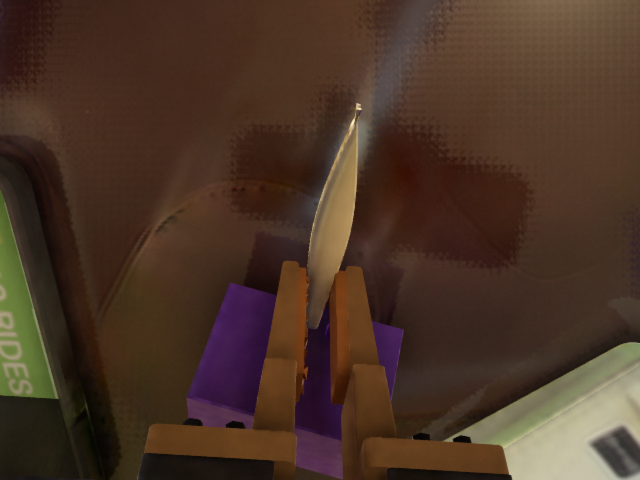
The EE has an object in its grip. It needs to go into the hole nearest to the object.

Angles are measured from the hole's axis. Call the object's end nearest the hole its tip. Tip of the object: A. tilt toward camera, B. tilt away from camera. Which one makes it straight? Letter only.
B
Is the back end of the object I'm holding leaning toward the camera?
No.
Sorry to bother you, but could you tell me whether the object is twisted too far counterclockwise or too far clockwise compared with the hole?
Counterclockwise
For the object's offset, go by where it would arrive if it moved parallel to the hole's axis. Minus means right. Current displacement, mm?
9.5 mm
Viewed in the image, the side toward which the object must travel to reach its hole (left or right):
Right
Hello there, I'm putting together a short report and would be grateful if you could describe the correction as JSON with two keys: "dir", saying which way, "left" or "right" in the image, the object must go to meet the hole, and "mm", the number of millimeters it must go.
{"dir": "right", "mm": 9.5}
